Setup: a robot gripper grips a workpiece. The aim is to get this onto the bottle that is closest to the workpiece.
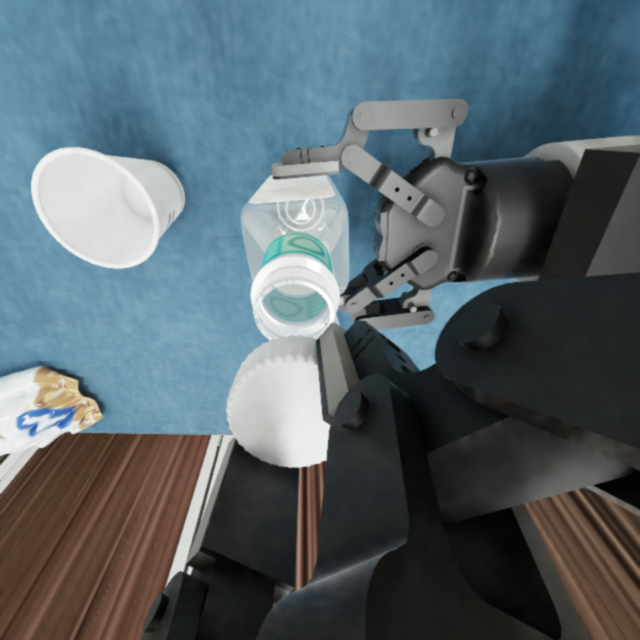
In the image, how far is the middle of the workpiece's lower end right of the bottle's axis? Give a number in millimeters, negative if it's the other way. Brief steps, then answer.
Leading end at (296, 389), bottle at (294, 316)
Gap along the axis ≈ 30.0 mm
Pushed straight on, it lands at (298, 333)
Its miss has a component of 4.7 px right
Scale that way ≈ 2.58 px/mm
Offset = 4.7 / 2.58 = 1.8 mm
So: +1.8

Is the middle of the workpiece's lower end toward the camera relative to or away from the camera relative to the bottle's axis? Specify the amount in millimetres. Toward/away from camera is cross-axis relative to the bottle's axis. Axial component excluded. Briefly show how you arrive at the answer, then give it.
Leading end at (296, 389), bottle at (294, 316)
Gap along the axis ≈ 30.0 mm
Pushed straight on, it lands at (298, 333)
Its miss has a component of 16.8 px away from the camera
Scale that way ≈ 2.15 px/mm
Offset = 16.8 / 2.15 = 7.8 mm
So: Away, 7.8 mm

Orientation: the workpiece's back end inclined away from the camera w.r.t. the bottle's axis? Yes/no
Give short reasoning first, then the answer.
If it were straight, the workpiece would be seen about 45° from end-on
It's seen about 32° from end-on
Its back end leans 45 - 32 = 13° toward the camera, so its leading end points away from the camera
So: No

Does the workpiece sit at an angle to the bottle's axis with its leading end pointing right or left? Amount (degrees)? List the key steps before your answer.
Leading end at (296, 389)
10 mm back along its center line: (294, 408)
If it were straight, that would be at (295, 415)
The difference has a component of 0.6 px left
At about 3.59 px/mm, that's 0.6 / 3.59 = 0.2 mm
Its back end leans asin(0.2 / 10) = 1° that way, so its leading end points right
So: Right, 1°
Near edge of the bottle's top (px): (296, 279)
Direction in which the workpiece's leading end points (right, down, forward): [-0.04, -0.33, 0.94]
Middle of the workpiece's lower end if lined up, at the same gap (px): (291, 369)
